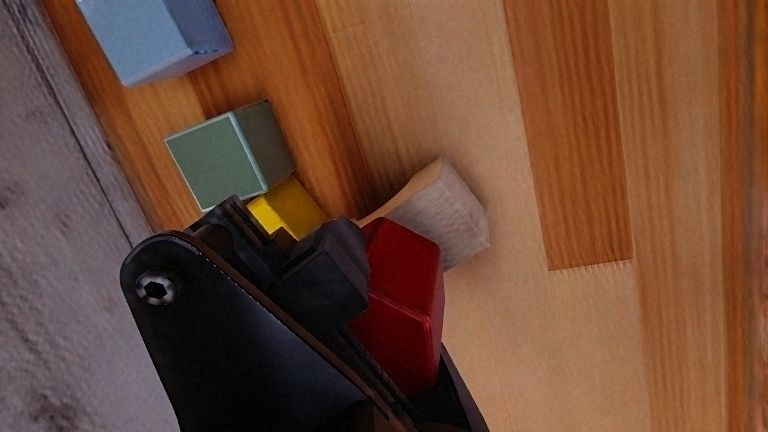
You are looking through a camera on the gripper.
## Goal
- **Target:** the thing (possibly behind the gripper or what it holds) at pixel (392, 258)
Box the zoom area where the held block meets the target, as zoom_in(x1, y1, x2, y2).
zoom_in(150, 52, 530, 432)
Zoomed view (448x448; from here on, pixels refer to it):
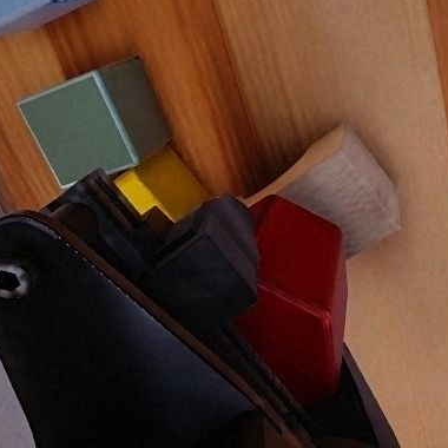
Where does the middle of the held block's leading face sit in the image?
[279, 261]
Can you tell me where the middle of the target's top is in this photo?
[285, 243]
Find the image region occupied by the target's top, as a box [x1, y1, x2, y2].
[180, 148, 402, 322]
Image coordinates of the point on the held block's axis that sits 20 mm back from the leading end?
[265, 300]
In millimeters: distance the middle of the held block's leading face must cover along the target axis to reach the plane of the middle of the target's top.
7.7 mm
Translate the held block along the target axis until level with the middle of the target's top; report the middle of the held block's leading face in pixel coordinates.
[283, 248]
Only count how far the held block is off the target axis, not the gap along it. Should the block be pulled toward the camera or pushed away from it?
pulled
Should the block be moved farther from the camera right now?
No
